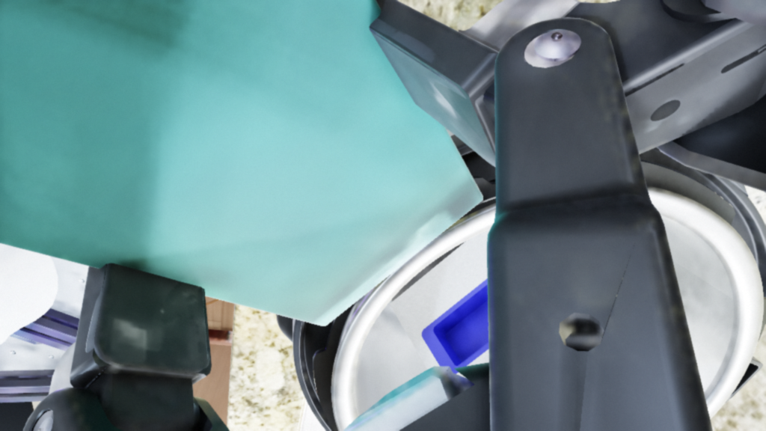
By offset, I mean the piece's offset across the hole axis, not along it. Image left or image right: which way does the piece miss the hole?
Image left

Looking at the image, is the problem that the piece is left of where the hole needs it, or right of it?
It's left of it.

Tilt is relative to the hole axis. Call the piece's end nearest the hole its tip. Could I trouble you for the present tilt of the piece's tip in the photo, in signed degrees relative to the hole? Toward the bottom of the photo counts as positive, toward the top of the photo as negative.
-4°

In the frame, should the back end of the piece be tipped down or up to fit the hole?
up

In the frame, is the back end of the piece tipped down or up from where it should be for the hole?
down

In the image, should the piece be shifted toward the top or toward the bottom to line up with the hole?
Toward the top

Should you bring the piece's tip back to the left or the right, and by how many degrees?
The right, 3°

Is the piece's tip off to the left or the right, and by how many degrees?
The left, 3°

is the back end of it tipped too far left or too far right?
right
